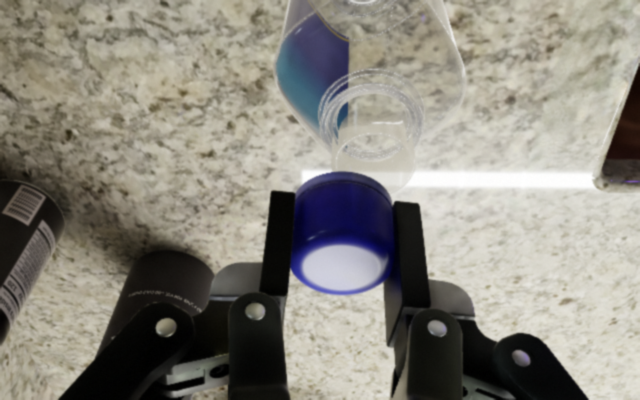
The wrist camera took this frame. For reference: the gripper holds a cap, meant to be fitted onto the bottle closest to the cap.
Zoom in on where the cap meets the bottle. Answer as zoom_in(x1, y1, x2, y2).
zoom_in(220, 90, 470, 340)
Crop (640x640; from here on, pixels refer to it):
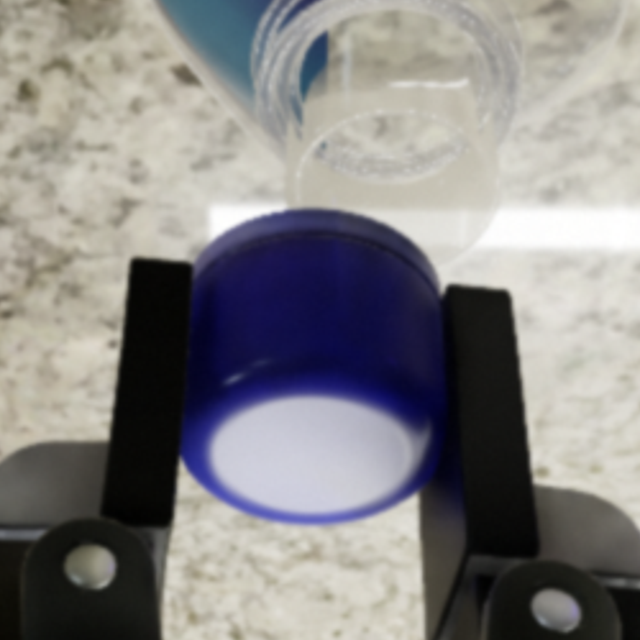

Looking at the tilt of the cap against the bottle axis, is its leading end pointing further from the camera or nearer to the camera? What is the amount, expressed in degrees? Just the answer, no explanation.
Nearer, 4.7 degrees

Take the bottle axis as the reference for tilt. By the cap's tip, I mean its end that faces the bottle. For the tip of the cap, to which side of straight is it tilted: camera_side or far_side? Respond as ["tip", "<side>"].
["tip", "camera_side"]

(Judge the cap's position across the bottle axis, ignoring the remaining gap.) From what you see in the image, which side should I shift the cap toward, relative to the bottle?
The right

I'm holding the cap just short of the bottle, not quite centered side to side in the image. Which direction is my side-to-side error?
Leftward.

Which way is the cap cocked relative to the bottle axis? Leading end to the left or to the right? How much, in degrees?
Left, 0.4 degrees

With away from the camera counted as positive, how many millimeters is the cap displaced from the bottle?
11.3 mm

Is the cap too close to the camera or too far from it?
Too far
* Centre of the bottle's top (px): (392, 192)
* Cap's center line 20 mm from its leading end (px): (311, 433)
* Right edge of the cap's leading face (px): (442, 300)
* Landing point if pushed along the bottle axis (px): (313, 267)
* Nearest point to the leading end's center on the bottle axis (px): (394, 226)
